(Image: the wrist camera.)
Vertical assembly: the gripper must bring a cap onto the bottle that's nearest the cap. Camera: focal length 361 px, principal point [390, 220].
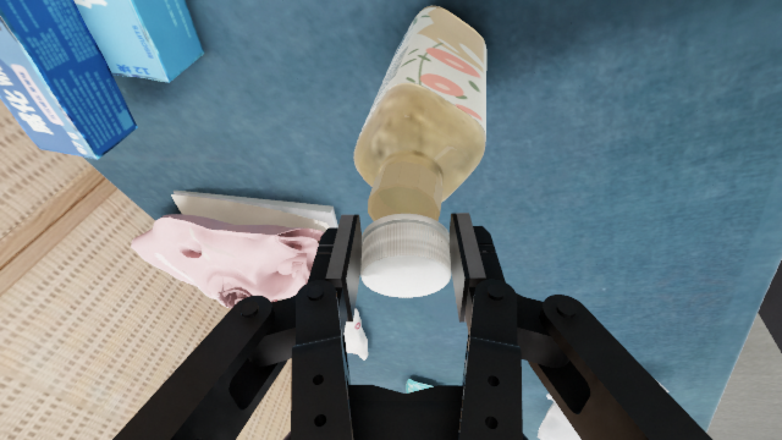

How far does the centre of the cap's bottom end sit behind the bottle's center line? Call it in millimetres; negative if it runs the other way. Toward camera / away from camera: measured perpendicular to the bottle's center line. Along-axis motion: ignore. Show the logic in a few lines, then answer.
Leading end at [405, 240], bottle at [403, 212]
Gap along the axis ≈ 10.1 mm
Pushed straight on, it lands at [408, 223]
Its miss has a component of 10.0 px away from the viewer
Scale that way ≈ 1.57 px/mm
Offset = 10.0 / 1.57 = 6.4 mm
=> 6.4
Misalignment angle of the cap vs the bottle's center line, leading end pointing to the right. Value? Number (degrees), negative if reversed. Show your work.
Leading end at [405, 240]
10 mm back along its center line: [405, 260]
If it were straight, that would be at [401, 258]
The difference has a component of 4.3 px to the right
At about 2.42 px/mm, that's 4.3 / 2.42 = 1.8 mm
Its tail end leans asin(1.8 / 10) = 10° that way, so its leading end points to the left
=> -10
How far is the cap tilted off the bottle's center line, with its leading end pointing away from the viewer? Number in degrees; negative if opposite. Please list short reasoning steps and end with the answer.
Leading end at [405, 240]
10 mm back along its center line: [405, 260]
If it were straight, that would be at [401, 258]
The difference has a component of 1.5 px away from the viewer
At about 1.49 px/mm, that's 1.5 / 1.49 = 1.0 mm
Its tail end leans asin(1.0 / 10) = 6° that way, so its leading end points toward the viewer
=> -6
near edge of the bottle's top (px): [408, 184]
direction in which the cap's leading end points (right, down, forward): [0.02, -0.79, 0.61]
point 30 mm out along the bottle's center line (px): [390, 266]
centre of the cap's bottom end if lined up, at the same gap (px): [399, 228]
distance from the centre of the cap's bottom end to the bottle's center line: 7.3 mm
